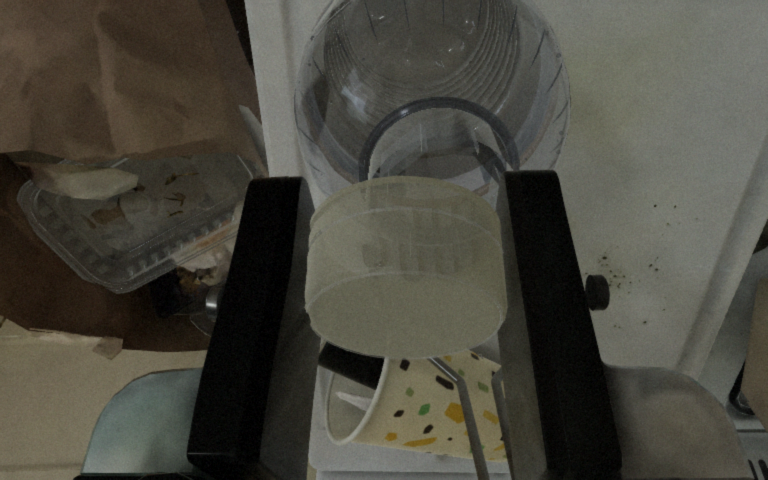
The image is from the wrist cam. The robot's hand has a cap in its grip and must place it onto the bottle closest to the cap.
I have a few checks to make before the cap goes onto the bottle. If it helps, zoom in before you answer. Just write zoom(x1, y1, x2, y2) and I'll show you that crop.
zoom(190, 20, 600, 430)
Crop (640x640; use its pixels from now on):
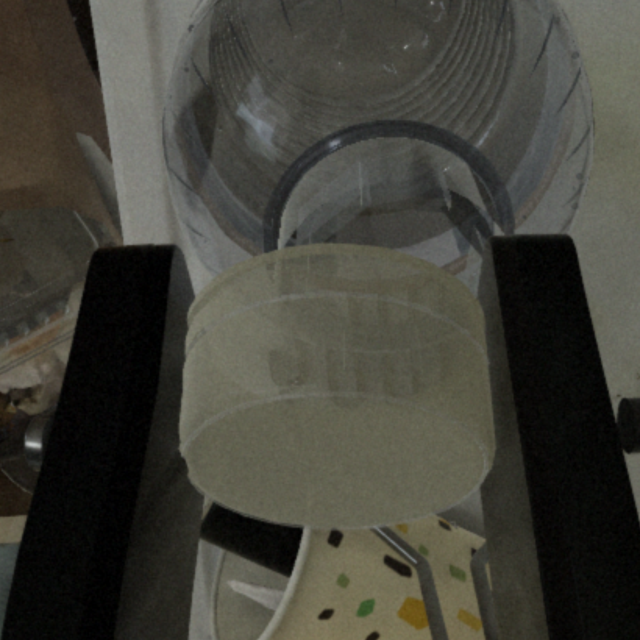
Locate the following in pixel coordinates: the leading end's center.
[335, 341]
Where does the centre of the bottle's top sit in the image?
[393, 291]
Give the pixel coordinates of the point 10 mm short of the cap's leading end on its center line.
[334, 438]
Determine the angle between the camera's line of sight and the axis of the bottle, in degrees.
29°
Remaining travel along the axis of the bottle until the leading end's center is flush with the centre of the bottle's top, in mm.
9.5 mm
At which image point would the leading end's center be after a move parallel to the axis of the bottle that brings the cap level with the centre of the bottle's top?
[334, 292]
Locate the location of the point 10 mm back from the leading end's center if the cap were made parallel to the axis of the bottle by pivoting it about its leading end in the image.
[335, 406]
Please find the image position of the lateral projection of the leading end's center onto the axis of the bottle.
[400, 341]
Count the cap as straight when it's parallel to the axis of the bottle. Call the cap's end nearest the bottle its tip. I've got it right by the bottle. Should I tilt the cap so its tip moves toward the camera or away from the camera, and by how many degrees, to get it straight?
Tip away from the camera, 23°
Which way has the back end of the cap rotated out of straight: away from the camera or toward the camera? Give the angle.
Away from the camera, 23°
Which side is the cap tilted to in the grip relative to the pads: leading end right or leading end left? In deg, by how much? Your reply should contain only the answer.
0°
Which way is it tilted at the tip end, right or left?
right
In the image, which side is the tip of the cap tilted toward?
Right
